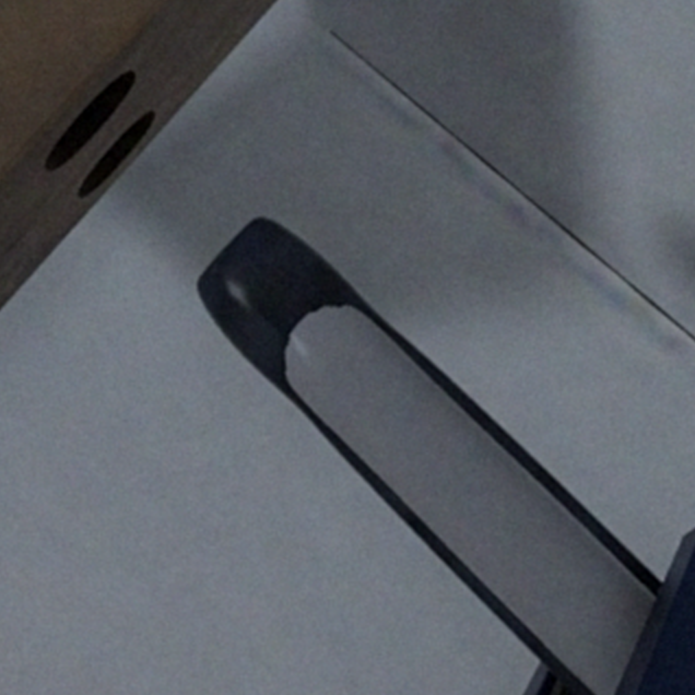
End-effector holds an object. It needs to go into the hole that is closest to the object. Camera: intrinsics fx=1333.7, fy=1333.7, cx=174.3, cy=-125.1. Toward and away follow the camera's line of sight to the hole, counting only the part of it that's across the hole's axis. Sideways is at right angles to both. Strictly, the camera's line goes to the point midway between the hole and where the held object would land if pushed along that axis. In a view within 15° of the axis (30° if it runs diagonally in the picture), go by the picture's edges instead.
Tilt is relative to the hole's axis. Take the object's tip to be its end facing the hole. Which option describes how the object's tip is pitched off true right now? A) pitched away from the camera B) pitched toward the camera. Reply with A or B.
A

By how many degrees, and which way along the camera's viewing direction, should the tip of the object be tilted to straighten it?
2° toward the camera

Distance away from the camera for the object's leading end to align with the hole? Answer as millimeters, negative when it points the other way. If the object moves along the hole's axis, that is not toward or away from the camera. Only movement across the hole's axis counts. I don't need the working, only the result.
0

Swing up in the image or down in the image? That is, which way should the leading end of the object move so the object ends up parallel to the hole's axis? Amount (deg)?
2 degrees down
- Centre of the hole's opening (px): (90, 121)
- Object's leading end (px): (227, 249)
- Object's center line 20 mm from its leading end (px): (405, 426)
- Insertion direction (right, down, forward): [-0.74, -0.61, 0.30]
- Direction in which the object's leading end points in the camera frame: [-0.71, -0.62, 0.33]
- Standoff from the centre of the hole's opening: 16 mm
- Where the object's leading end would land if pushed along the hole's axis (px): (90, 123)
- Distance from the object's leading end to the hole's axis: 0 mm
